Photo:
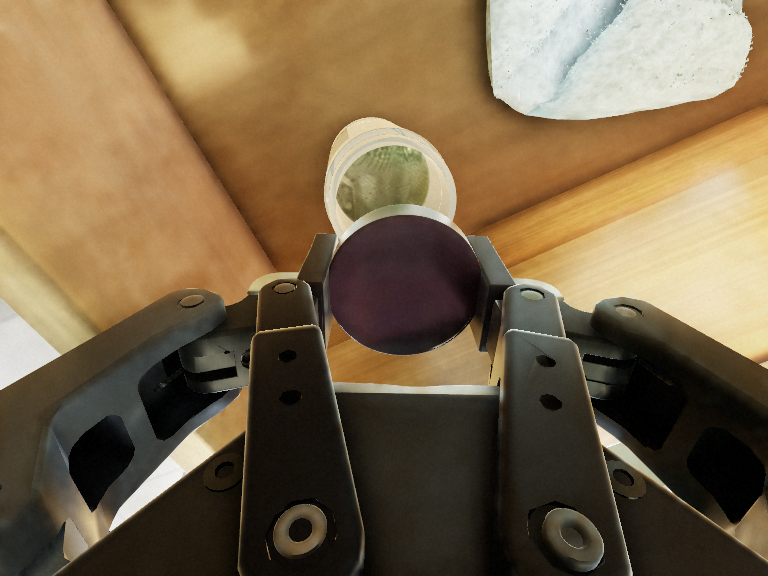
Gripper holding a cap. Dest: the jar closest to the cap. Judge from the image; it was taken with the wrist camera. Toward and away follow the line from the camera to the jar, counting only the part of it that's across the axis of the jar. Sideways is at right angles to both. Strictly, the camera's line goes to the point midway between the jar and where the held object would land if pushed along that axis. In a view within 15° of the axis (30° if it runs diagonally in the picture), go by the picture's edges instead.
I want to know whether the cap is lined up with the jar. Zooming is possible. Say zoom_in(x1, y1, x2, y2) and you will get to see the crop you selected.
zoom_in(250, 20, 630, 400)
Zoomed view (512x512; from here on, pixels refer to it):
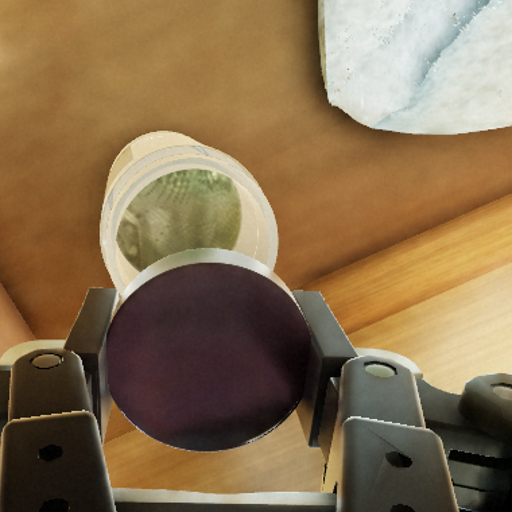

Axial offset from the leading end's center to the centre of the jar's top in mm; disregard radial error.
6 mm

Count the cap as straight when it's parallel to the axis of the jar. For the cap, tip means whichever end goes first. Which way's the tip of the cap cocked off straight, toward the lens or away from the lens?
Away

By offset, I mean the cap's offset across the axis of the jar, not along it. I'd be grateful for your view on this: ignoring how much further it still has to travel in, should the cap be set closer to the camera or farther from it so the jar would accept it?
closer

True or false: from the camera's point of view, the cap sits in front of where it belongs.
False

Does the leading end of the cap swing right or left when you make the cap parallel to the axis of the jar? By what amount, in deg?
left, 6.1°

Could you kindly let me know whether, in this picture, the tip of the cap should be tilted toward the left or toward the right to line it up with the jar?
The tip should be tilted toward the left.

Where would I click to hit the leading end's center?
[205, 343]

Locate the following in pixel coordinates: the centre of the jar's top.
[193, 251]

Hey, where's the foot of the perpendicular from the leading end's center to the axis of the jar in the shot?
[197, 258]

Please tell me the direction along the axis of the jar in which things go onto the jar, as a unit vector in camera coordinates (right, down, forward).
[-0.11, -0.45, 0.89]

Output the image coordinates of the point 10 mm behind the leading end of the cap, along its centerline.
[207, 362]

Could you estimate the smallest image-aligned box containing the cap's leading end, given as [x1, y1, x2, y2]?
[109, 248, 302, 424]
